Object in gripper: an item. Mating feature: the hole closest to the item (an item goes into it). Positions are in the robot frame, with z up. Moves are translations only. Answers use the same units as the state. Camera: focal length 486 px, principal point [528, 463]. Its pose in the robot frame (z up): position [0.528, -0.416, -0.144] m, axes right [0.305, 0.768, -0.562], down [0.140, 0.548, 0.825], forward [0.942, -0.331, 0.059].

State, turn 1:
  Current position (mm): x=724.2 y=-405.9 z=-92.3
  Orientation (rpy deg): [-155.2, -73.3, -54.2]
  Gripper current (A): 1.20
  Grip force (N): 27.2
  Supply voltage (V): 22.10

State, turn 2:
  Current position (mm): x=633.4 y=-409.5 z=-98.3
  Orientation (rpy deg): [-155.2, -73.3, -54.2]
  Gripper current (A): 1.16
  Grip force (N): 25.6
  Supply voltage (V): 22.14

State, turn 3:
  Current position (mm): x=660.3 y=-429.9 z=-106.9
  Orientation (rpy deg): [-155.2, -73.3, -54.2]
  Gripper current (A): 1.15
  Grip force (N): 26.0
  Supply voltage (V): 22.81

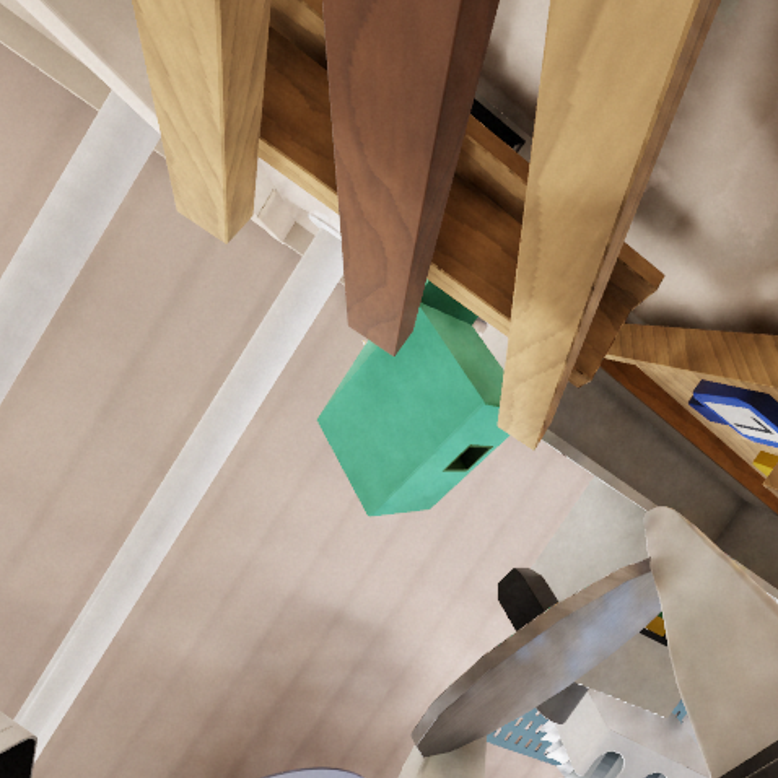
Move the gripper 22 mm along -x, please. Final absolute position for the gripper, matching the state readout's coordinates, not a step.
x=638.3 y=-429.9 z=-106.9

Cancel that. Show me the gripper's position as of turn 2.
x=633.4 y=-409.5 z=-98.3
